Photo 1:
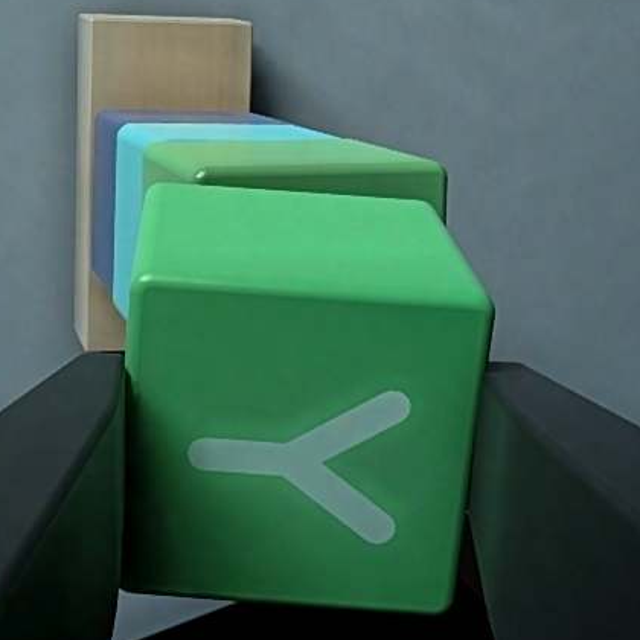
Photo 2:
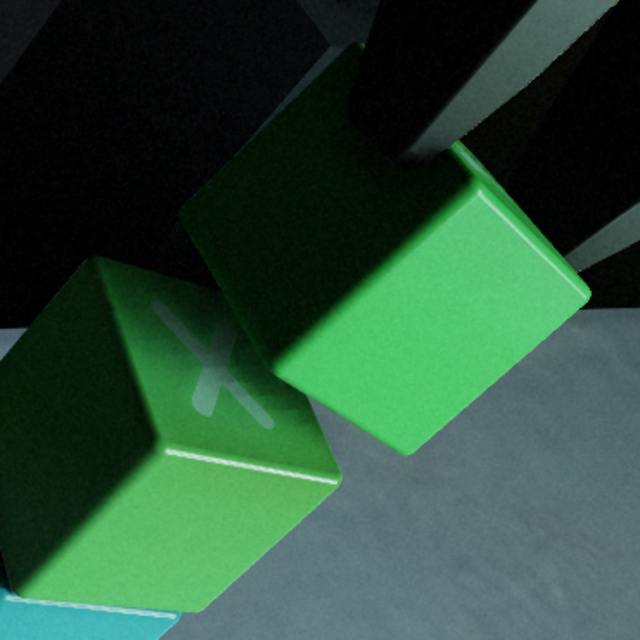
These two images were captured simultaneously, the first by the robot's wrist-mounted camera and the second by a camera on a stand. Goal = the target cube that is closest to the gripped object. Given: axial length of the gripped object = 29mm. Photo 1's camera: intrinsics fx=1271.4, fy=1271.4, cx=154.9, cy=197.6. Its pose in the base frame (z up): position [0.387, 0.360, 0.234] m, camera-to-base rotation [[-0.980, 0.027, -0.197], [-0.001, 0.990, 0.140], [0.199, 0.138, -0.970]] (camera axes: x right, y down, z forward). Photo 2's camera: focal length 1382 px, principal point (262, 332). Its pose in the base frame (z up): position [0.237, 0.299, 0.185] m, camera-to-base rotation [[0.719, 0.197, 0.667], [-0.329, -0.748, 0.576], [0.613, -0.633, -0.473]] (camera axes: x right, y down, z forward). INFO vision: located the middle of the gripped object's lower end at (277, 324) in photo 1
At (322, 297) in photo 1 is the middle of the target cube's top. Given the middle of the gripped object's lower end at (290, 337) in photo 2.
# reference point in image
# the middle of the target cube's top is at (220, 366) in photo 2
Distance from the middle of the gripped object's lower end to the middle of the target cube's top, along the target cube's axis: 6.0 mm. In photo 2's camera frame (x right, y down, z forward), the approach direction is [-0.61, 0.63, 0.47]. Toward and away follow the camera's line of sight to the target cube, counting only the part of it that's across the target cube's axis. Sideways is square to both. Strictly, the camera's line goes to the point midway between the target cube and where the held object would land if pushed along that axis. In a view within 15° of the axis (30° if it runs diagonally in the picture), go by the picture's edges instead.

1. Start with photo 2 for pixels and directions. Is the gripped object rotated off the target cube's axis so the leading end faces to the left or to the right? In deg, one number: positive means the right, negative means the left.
-3

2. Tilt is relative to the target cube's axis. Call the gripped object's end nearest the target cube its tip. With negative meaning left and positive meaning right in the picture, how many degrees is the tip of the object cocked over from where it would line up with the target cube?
-3°

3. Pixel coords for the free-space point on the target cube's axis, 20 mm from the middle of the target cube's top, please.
(329, 252)

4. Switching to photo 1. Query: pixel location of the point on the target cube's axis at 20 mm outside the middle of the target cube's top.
(391, 342)

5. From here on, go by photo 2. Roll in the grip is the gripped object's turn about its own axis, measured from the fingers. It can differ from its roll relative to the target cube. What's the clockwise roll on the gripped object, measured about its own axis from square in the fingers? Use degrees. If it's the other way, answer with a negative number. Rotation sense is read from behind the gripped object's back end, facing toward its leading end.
3

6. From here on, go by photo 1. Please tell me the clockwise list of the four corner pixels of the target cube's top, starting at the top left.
(192, 167), (452, 161), (443, 418), (190, 434)

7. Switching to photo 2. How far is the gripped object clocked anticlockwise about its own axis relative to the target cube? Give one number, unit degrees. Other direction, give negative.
-3

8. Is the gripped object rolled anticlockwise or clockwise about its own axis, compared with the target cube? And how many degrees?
Clockwise, 3°

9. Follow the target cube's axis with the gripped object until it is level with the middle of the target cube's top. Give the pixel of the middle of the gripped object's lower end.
(259, 368)

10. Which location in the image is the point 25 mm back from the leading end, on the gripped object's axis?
(448, 192)

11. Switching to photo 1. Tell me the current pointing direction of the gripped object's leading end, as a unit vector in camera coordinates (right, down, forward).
[0.04, -0.27, 0.96]

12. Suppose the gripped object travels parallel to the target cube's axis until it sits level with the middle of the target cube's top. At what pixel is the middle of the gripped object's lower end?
(261, 311)

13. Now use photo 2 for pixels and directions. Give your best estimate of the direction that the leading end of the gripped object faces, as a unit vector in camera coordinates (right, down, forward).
[-0.72, 0.66, 0.23]

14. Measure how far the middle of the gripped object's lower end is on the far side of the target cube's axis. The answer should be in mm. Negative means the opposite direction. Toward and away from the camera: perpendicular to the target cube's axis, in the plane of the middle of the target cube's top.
6.0

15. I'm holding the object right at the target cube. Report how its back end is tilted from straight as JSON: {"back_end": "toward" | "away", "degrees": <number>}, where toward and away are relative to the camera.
{"back_end": "away", "degrees": 15}

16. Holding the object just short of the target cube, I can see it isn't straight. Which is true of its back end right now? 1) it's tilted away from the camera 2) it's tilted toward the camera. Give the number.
1

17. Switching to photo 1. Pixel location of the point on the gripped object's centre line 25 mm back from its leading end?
(294, 430)
